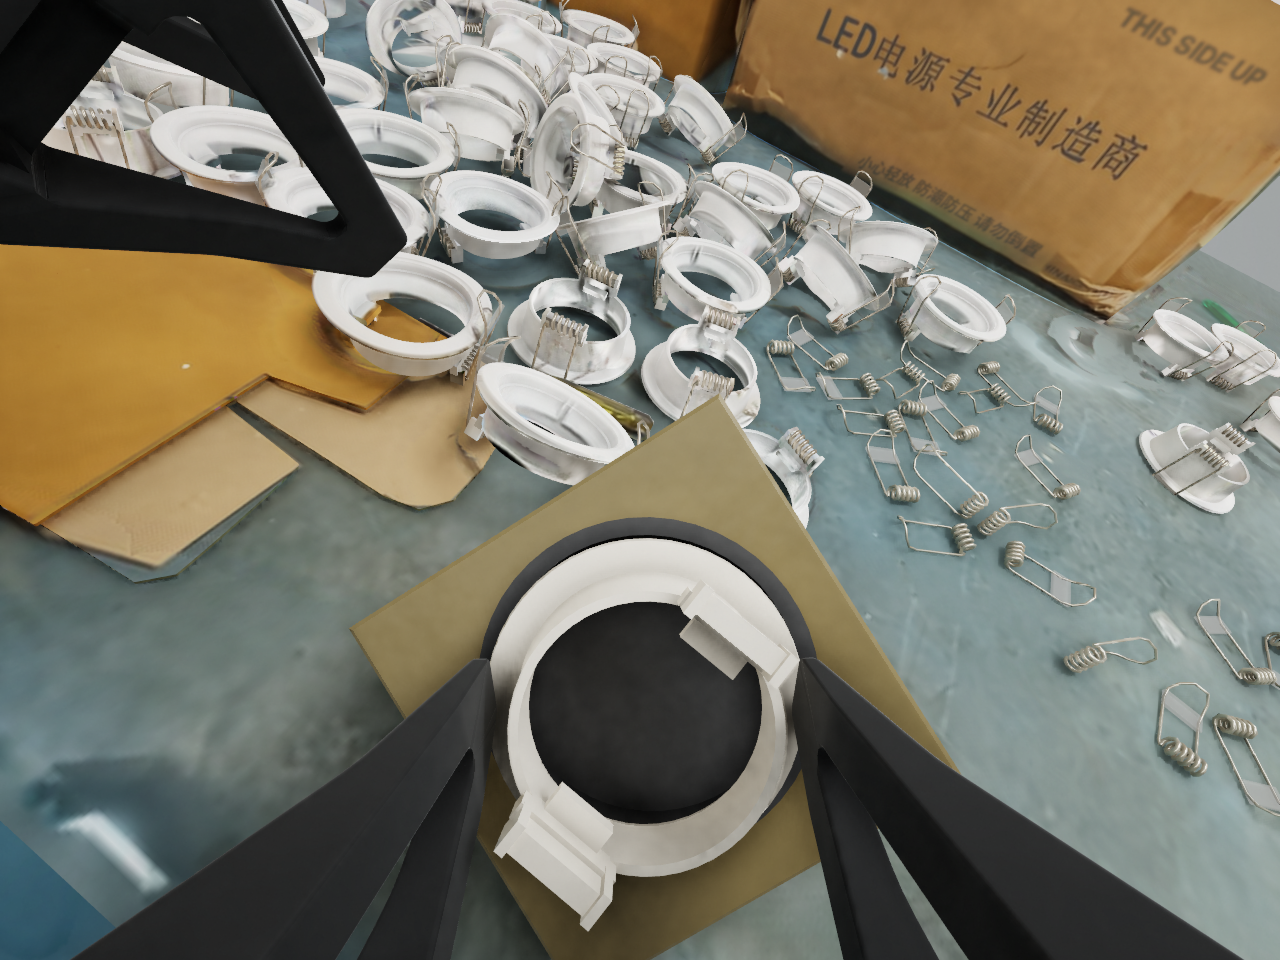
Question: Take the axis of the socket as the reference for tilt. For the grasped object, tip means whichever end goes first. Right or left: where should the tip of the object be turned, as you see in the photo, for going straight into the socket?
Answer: right
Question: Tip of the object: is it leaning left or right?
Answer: Left.
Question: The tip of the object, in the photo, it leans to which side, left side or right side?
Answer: left
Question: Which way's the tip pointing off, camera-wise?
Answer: Away from the camera.
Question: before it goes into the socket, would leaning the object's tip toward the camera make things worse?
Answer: no
